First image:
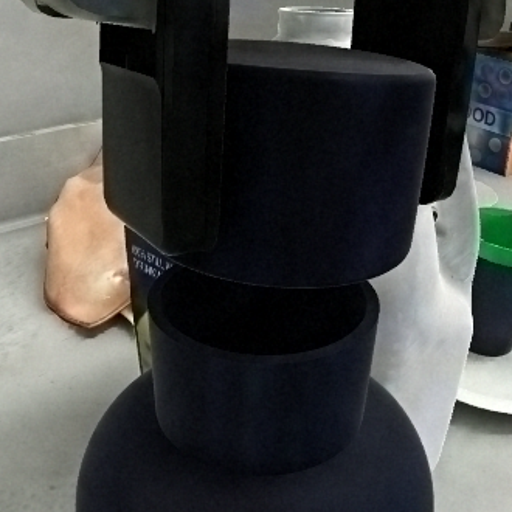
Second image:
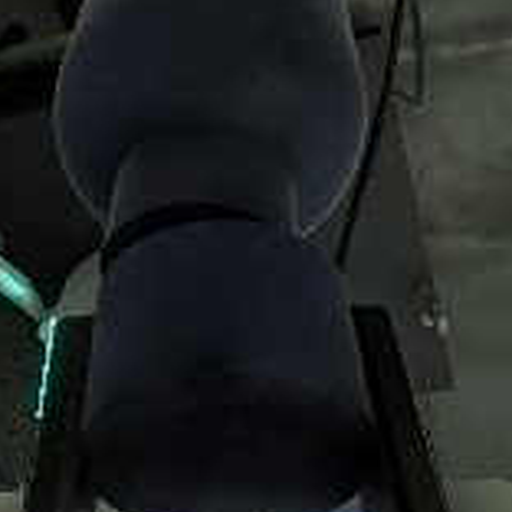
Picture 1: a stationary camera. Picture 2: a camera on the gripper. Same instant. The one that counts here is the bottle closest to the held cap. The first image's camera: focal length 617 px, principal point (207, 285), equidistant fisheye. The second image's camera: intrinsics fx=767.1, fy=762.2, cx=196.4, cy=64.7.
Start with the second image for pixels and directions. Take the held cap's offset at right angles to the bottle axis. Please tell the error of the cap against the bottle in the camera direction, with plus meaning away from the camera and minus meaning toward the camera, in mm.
-3.4 mm

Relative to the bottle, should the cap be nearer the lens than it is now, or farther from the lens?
Farther

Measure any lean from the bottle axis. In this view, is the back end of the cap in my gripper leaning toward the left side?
No

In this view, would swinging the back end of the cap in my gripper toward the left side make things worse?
No

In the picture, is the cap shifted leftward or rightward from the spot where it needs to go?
It's shifted rightward.

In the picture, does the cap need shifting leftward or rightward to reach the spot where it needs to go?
It needs shifting leftward.

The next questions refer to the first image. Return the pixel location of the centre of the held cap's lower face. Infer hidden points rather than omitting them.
(275, 228)

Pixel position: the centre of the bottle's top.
(263, 295)

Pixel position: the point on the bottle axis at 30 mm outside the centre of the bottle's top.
(268, 103)

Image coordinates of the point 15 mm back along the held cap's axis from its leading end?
(283, 134)

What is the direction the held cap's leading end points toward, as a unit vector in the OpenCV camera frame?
[-0.03, 0.89, 0.46]

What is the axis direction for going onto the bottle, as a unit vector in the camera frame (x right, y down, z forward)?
[0.02, 0.88, 0.48]

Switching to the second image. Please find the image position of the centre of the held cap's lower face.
(222, 305)

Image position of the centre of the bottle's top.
(199, 275)

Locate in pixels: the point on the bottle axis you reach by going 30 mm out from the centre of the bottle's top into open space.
(189, 432)

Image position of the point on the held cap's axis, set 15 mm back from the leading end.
(225, 385)

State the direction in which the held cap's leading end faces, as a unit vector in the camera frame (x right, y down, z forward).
[-0.01, -0.56, 0.83]

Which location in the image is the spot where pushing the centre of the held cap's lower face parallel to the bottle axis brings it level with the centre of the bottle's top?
(223, 264)

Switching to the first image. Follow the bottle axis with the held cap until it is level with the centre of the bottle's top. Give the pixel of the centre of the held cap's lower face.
(274, 279)
